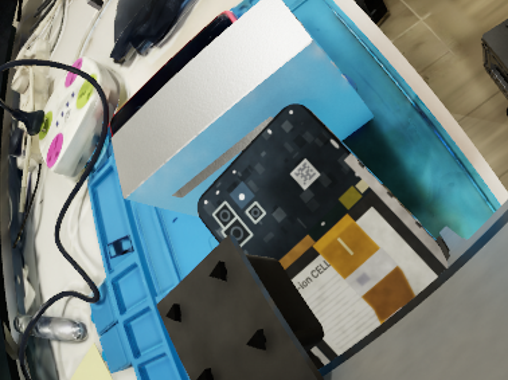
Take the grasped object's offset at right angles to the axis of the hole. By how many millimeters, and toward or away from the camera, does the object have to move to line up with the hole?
25.1 mm away from the camera.
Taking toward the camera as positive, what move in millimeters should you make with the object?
-25.1 mm
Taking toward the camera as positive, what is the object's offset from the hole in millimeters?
25.1 mm
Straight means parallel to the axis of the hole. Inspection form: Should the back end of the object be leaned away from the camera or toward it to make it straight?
The back end should be leaned 10° toward the camera.
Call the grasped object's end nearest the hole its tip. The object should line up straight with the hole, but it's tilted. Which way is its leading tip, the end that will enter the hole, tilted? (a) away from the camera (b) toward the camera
b
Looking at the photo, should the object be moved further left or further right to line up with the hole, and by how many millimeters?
Further left, 10.8 mm
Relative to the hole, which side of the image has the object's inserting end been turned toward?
Left
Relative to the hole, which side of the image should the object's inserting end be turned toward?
Right
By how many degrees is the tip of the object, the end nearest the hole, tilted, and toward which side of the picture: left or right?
15° to the left
